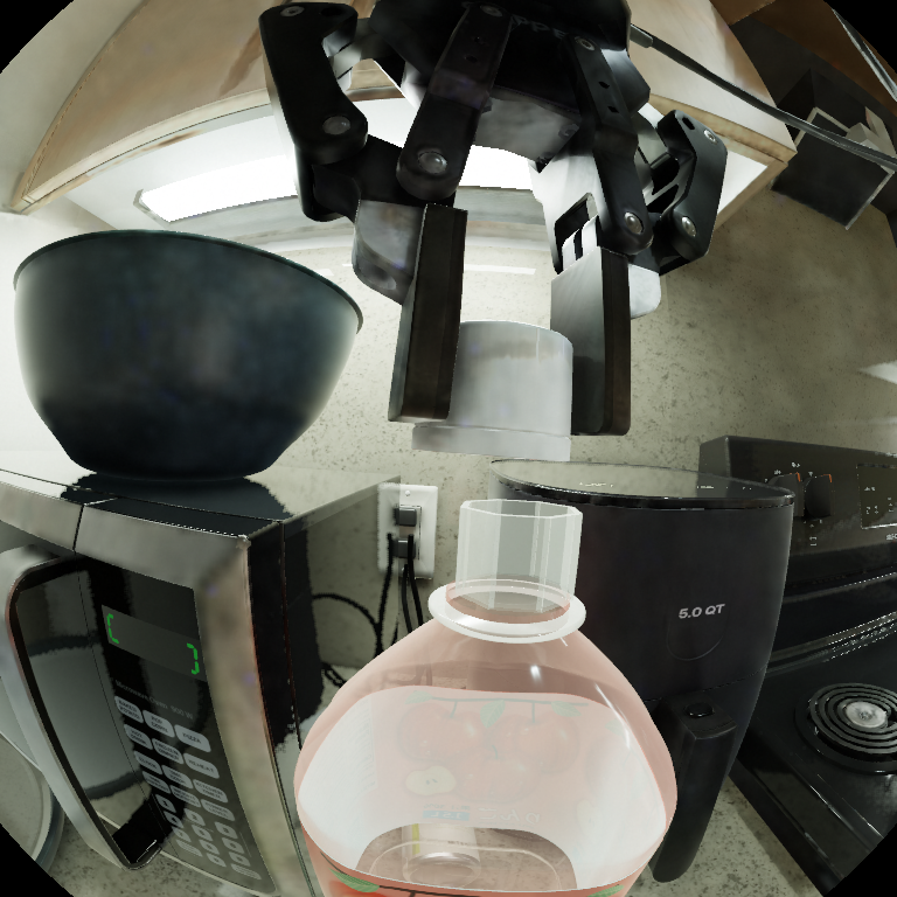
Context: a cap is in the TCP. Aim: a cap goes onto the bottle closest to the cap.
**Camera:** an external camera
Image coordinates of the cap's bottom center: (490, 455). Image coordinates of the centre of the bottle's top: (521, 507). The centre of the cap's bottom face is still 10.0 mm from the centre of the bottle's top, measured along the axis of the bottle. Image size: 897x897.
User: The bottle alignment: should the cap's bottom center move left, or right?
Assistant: Right
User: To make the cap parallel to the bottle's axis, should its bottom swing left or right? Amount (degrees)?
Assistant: Right, 1°
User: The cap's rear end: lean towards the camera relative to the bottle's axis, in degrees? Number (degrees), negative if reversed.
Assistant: 0
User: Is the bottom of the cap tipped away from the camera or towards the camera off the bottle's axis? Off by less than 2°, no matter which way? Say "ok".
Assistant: ok
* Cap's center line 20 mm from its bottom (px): (497, 355)
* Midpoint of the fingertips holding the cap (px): (506, 429)
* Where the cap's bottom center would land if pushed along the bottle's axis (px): (487, 506)
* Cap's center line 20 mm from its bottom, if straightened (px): (495, 355)
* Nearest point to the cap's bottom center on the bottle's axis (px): (524, 457)
